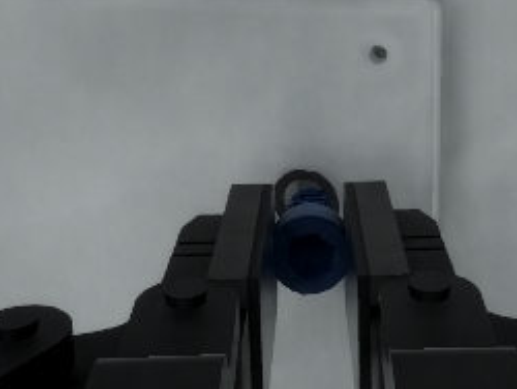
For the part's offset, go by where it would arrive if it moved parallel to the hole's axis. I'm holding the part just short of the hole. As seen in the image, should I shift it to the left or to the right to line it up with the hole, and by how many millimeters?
To the left, 2 mm

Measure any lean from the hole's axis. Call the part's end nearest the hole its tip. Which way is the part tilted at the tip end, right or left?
Left

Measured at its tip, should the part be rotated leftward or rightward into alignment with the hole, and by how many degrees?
Rightward, 14.2°

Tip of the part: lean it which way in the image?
Right

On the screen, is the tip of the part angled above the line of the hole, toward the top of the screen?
No

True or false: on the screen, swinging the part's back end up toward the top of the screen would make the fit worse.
True
